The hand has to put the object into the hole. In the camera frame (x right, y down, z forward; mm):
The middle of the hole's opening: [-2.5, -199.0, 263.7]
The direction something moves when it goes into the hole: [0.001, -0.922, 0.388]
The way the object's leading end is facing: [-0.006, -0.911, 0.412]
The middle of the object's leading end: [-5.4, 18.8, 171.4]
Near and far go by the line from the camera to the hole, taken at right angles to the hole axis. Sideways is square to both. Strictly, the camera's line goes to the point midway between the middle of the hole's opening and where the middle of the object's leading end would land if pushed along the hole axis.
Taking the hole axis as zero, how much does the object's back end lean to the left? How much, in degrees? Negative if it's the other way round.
0
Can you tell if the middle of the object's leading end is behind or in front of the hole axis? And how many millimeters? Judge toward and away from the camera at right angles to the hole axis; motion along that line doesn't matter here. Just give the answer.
In front, 0.6 mm
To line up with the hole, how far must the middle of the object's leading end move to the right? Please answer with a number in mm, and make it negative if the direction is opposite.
2.8
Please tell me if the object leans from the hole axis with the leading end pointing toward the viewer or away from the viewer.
Away
